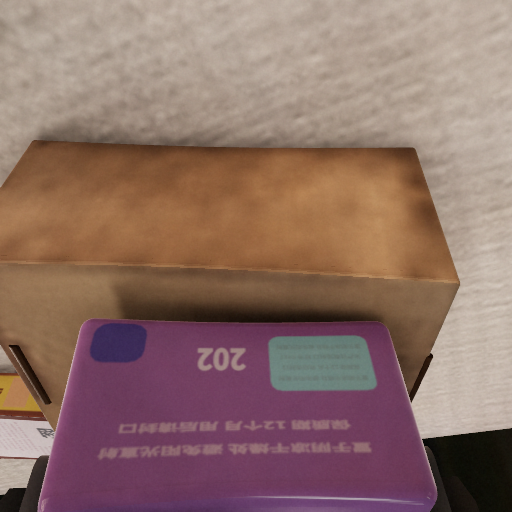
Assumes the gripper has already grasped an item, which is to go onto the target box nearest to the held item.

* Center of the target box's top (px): (213, 382)
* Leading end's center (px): (238, 387)
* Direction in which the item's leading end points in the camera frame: [-0.03, -0.67, 0.74]
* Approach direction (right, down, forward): [0.06, -0.70, 0.71]
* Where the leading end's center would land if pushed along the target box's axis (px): (239, 370)
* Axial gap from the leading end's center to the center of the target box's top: 5 mm
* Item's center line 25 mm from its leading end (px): (238, 483)
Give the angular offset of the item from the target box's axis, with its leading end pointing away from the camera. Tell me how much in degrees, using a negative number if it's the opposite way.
3.1
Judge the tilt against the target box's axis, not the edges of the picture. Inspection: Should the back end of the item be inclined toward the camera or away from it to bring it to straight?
The back end should be inclined 3.1° away from the camera.
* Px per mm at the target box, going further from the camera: 1.9
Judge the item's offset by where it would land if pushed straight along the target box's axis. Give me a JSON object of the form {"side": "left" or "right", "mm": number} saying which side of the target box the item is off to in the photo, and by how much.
{"side": "right", "mm": 7}
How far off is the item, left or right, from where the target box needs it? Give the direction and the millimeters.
7 mm right
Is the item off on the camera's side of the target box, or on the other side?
the camera's side
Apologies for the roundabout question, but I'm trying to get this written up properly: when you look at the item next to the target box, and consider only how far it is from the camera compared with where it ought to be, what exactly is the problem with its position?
It's too close to the camera
